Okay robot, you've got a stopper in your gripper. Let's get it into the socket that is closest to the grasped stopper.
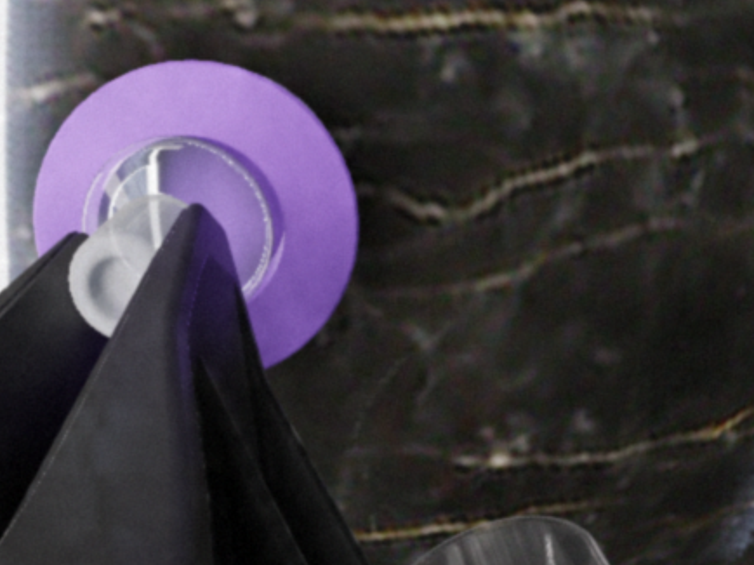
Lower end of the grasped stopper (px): (179, 229)
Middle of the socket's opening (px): (188, 231)
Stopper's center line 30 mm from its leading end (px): (123, 289)
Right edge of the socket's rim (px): (284, 234)
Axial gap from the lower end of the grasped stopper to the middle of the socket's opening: 4.2 mm
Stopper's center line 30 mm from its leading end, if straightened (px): (141, 273)
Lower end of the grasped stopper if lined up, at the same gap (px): (184, 236)
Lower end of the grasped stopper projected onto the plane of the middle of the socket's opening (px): (183, 224)

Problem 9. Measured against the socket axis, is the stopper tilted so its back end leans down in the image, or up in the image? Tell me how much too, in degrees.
Down, 5.6 degrees

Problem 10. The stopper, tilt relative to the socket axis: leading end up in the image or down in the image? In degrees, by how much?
Up, 5.6 degrees

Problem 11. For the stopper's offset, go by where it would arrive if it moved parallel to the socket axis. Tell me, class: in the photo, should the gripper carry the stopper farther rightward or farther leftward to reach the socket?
It should carry it farther rightward.

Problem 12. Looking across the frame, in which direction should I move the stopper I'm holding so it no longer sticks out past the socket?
To the right.

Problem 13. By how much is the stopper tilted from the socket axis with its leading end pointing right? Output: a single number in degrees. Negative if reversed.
5.9

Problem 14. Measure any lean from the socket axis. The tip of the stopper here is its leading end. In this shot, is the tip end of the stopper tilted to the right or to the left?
It's tilted to the right.

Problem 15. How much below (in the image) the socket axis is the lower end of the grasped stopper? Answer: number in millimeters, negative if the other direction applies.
-1.3

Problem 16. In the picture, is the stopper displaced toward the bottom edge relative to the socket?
No
